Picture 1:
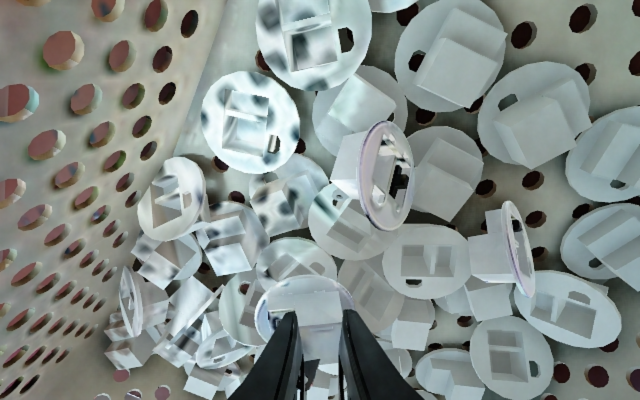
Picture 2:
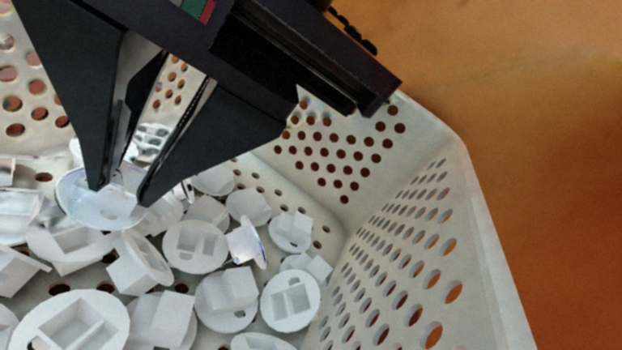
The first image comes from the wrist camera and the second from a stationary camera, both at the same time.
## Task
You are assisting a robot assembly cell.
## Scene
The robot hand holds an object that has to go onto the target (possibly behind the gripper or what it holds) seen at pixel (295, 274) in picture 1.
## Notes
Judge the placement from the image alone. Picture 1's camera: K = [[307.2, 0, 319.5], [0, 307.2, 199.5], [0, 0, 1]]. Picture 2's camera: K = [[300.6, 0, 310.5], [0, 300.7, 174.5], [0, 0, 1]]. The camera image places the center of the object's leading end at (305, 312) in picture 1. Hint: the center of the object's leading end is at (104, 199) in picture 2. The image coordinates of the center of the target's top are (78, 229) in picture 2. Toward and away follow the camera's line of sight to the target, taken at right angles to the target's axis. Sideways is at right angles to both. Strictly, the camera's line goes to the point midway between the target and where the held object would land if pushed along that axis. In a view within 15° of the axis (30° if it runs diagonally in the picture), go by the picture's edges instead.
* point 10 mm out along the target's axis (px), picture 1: (291, 290)
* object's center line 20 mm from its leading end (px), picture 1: (309, 364)
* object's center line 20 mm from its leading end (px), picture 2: (123, 168)
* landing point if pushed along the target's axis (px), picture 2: (97, 231)
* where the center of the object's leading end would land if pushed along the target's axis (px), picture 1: (313, 272)
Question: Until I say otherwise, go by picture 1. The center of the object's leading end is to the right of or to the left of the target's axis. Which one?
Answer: right
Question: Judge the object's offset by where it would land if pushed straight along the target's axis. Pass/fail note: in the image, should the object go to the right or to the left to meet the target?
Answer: To the left
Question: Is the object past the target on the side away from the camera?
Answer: No
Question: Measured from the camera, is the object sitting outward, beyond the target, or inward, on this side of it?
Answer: Inward
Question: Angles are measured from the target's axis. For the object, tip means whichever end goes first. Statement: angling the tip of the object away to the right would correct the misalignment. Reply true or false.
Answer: true
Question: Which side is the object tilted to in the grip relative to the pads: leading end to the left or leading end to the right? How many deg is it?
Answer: left, 4°
